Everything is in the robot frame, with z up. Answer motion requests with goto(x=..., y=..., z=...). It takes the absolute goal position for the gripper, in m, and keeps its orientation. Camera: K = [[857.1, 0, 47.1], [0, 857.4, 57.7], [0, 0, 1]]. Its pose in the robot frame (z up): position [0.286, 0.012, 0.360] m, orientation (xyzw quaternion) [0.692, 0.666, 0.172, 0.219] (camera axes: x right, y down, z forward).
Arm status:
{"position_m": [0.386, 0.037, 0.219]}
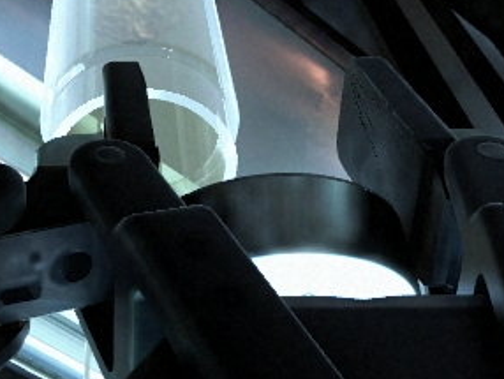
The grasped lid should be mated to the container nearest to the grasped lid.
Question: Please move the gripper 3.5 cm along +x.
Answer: goto(x=0.421, y=0.037, z=0.219)

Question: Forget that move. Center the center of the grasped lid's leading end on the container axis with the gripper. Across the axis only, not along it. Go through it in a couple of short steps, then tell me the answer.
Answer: Now at [0.386, 0.037, 0.219]
Move by [0.005, -0.020, 0.000]
x: 0.386 + 0.005 = 0.391
y: 0.037 - 0.020 = 0.017
z: 0.219 + 0.000 = 0.219
=> goto(x=0.391, y=0.017, z=0.219)
